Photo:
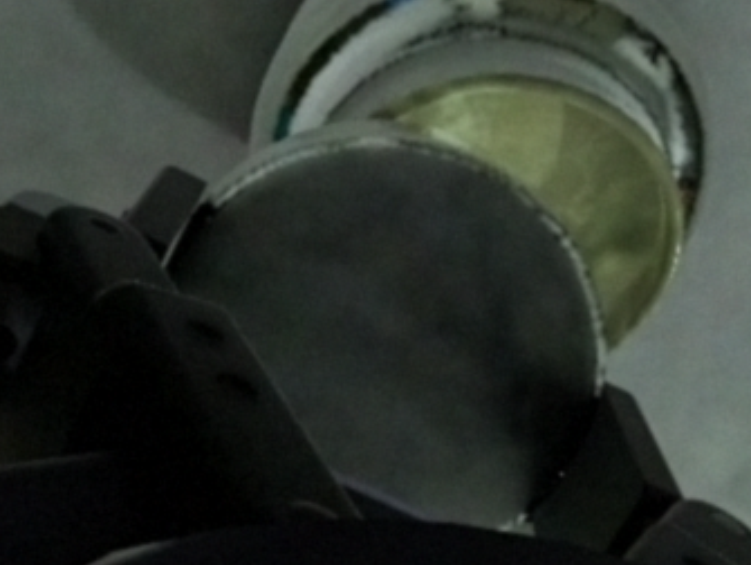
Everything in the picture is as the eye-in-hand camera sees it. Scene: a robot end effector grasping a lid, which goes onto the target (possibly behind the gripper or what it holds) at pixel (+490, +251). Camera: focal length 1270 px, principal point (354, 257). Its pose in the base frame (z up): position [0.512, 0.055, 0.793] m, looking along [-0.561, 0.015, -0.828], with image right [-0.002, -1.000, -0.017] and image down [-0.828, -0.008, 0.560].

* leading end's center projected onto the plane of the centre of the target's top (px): (375, 254)
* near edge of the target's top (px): (485, 75)
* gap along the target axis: 20.9 mm
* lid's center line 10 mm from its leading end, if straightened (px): (374, 378)
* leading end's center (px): (374, 334)
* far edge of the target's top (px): (495, 399)
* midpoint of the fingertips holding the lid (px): (370, 332)
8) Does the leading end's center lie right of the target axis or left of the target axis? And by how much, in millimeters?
18.4 mm left
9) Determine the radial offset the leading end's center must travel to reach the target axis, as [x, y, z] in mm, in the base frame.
[0.8, -18.4, 0.0]
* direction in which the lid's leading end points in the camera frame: [0.01, -0.26, 0.97]
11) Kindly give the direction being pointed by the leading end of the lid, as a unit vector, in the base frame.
[-0.33, 0.01, -0.94]
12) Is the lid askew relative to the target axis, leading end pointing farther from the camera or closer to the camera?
farther
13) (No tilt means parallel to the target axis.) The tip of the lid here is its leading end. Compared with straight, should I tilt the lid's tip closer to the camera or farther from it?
Closer to the camera.
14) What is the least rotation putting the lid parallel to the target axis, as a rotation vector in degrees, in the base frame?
[0, -19, 0]
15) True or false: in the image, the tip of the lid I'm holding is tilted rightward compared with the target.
False
